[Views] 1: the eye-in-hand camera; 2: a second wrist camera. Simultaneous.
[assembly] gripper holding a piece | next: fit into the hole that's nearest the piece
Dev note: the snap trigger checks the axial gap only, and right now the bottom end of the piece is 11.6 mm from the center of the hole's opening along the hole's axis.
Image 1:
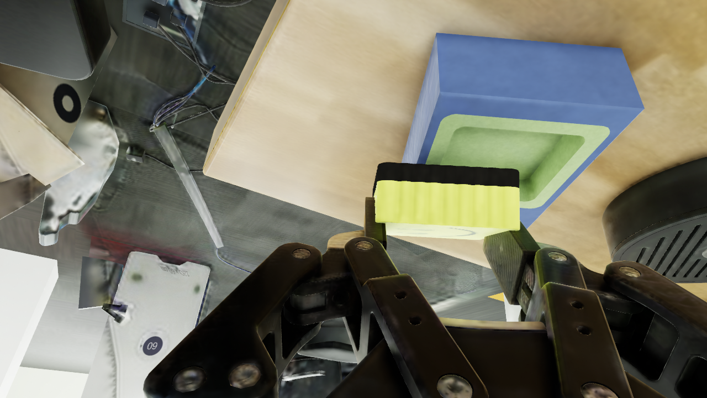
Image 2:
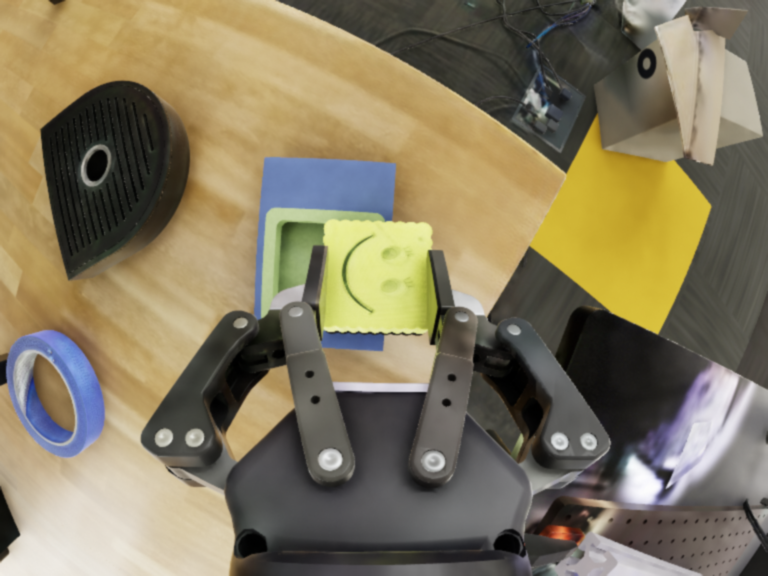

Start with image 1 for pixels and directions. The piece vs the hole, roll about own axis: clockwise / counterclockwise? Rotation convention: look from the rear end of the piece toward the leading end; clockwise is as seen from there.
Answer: Counterclockwise
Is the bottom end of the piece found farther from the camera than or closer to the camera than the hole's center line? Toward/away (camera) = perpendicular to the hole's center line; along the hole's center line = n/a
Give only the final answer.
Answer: Closer
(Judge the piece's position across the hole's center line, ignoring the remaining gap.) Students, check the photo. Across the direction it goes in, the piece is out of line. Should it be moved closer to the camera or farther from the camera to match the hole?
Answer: Farther
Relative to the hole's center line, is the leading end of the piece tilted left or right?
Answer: Right
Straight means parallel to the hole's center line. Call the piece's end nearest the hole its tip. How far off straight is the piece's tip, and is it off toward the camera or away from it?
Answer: 19°, toward the camera
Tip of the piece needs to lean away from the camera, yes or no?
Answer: Yes
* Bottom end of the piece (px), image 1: [436, 180]
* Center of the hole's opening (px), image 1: [498, 168]
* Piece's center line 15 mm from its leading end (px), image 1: [435, 216]
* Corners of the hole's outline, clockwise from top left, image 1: [456, 125], [590, 136], [532, 202], [427, 194]
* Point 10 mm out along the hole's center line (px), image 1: [501, 188]
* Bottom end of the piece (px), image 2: [375, 284]
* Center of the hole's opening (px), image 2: [321, 270]
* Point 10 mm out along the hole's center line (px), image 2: [318, 271]
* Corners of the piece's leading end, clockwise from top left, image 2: [327, 236], [425, 239], [426, 336], [322, 333]
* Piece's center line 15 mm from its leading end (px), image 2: [376, 276]
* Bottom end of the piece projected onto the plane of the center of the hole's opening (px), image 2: [375, 282]
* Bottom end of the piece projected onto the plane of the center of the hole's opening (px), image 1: [435, 157]
